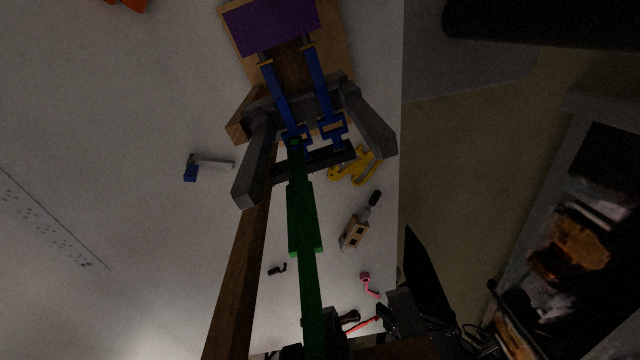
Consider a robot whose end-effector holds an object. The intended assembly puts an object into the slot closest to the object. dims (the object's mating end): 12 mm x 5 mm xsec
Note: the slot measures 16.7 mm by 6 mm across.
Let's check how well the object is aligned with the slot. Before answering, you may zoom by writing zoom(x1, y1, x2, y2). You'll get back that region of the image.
zoom(250, 100, 350, 200)
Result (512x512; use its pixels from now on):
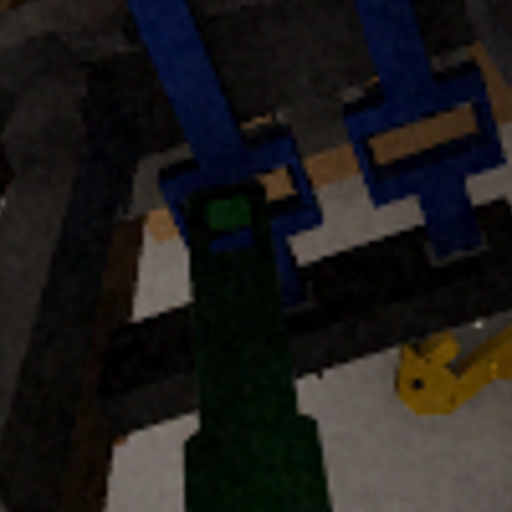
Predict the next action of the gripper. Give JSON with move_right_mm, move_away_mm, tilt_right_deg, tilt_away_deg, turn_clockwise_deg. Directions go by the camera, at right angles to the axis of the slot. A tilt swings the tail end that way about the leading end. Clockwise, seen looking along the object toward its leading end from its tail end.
{"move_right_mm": 2.4, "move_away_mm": 3.3, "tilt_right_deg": -3, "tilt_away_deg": -9, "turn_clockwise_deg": -11}
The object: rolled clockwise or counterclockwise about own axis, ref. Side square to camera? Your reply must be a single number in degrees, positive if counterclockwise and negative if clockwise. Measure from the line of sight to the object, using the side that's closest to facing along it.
5
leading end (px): [226, 189]
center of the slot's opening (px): [242, 204]
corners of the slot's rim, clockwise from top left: [180, 203], [287, 165], [303, 206], [197, 242]
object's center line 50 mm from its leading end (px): [248, 404]
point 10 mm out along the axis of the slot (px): [242, 232]
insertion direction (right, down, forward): [-0.09, -0.55, 0.83]
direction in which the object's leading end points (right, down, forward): [-0.14, -0.66, 0.74]
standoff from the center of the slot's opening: 1.5 mm
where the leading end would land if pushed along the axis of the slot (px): [226, 185]
